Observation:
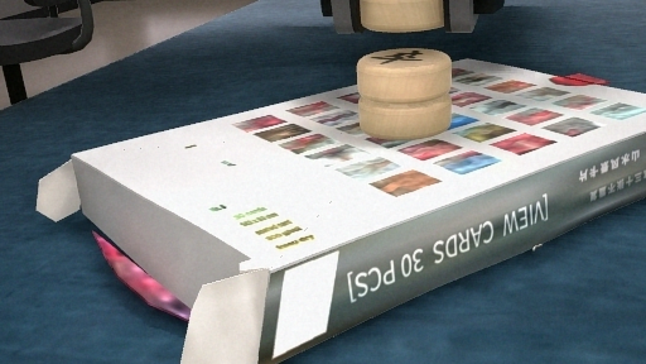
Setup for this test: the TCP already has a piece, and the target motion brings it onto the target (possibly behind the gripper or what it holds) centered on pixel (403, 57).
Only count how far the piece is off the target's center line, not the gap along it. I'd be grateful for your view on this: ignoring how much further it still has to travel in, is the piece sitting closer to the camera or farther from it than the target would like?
farther

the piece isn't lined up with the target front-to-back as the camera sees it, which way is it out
back, away from the camera

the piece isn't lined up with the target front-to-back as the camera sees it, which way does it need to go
forward, toward the camera

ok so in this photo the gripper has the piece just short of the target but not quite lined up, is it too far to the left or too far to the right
too far to the right

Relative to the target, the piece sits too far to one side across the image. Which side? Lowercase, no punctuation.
right

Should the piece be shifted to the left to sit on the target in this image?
Yes
